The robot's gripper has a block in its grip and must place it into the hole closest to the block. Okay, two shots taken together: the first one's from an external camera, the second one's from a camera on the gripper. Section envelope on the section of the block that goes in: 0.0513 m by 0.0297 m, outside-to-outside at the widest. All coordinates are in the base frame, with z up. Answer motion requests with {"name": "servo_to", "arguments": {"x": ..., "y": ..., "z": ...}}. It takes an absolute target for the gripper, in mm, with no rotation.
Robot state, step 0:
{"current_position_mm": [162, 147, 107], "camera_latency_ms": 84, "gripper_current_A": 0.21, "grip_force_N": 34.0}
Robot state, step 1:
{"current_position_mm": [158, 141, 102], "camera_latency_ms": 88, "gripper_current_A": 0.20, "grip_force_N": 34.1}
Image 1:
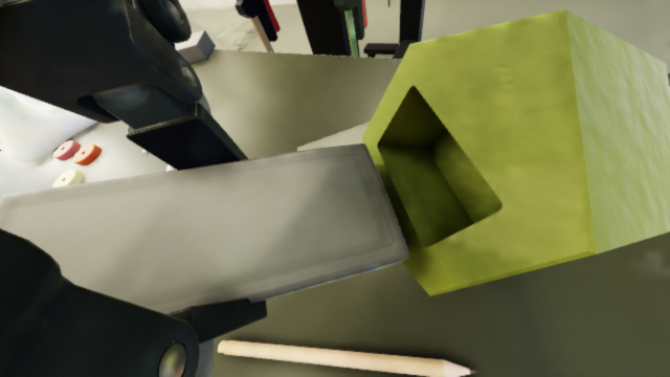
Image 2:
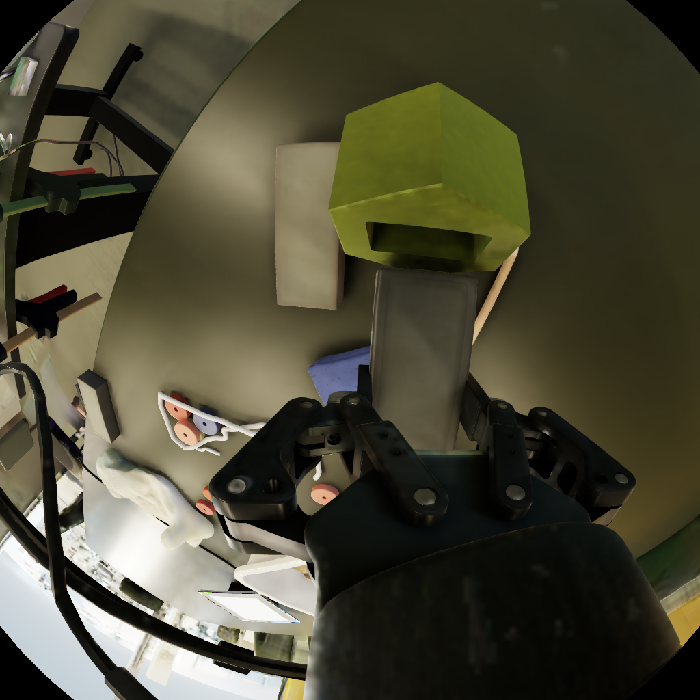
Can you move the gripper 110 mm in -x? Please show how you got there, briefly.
Now at [158, 141, 102]
Move by [-110, 0, 0]
x: 158 - 110 = 48
y: 141 + 0 = 141
z: 102 + 0 = 102
Answer: {"name": "servo_to", "arguments": {"x": 48, "y": 141, "z": 102}}
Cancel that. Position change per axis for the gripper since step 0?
[-4, -6, -5]
